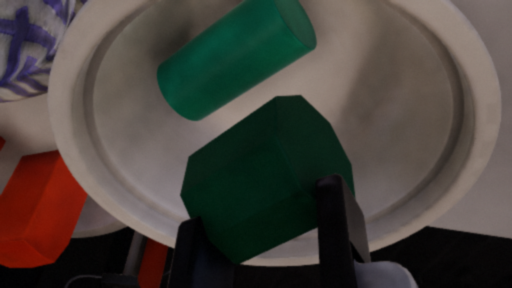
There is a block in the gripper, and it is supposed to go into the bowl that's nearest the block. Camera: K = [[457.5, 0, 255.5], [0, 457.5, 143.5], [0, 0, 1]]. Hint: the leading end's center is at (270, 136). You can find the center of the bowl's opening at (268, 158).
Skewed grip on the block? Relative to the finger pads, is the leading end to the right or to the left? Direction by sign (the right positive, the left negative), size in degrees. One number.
1
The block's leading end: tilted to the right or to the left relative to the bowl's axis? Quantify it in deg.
0 degrees
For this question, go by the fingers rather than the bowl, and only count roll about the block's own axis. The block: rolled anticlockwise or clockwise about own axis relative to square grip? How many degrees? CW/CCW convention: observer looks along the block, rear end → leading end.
14 degrees anticlockwise
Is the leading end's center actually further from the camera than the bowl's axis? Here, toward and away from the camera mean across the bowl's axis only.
no
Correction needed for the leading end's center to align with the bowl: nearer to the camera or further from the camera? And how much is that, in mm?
12 mm further
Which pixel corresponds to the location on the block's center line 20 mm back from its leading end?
(268, 181)
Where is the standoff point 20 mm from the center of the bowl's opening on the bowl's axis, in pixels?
(267, 202)
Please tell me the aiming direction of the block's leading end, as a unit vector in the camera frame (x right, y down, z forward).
[0.05, -0.71, 0.71]
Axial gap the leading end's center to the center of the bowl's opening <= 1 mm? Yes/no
yes
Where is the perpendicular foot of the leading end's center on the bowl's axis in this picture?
(268, 160)
